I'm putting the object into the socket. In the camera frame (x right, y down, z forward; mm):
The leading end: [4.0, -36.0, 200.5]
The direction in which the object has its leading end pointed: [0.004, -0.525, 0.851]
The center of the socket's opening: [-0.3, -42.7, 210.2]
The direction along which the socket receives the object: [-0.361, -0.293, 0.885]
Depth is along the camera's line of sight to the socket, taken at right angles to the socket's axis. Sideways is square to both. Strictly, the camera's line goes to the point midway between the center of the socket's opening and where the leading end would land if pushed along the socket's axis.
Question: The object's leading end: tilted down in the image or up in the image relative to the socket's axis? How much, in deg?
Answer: up, 19.6°
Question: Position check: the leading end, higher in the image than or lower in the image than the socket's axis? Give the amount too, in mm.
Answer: lower, 3.2 mm
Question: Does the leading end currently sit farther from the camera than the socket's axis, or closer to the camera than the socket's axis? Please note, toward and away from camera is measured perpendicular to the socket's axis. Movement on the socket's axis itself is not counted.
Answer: farther
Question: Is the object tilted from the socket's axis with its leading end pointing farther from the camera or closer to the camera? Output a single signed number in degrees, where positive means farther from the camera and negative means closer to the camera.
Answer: 15.9
